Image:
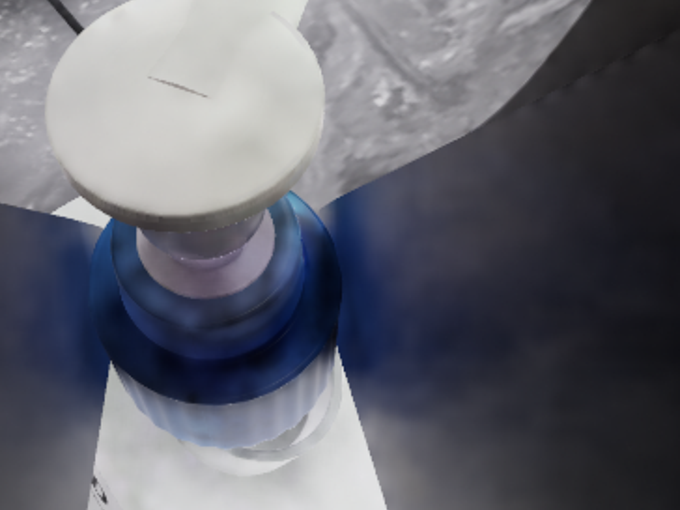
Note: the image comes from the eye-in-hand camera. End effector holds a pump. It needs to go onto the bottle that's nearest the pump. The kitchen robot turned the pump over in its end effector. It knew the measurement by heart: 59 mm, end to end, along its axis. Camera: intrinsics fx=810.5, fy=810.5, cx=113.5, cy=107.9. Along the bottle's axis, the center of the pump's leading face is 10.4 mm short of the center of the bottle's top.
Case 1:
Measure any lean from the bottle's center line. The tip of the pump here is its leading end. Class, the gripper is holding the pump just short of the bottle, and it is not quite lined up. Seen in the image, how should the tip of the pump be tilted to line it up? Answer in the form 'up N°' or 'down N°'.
up 4.0°
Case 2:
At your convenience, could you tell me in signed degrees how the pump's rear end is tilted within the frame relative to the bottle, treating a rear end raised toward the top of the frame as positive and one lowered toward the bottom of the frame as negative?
+4.0°
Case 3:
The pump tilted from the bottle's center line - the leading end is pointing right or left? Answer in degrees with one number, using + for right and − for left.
15.0
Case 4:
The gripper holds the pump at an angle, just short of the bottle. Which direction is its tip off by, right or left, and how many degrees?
Right, 15.0 degrees
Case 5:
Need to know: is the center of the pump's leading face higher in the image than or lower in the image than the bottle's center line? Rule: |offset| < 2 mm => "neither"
neither
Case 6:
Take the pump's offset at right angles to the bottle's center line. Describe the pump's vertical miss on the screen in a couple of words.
Too far up
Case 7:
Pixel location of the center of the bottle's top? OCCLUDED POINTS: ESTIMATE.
(257, 366)
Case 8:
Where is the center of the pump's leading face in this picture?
(222, 335)
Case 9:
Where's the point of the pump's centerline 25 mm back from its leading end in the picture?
(210, 257)
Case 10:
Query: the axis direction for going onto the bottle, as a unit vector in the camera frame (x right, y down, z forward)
[-0.10, 0.52, 0.85]
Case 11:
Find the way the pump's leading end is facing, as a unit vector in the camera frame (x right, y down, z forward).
[0.17, 0.58, 0.80]
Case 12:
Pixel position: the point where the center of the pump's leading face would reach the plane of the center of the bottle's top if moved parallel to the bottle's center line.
(208, 355)
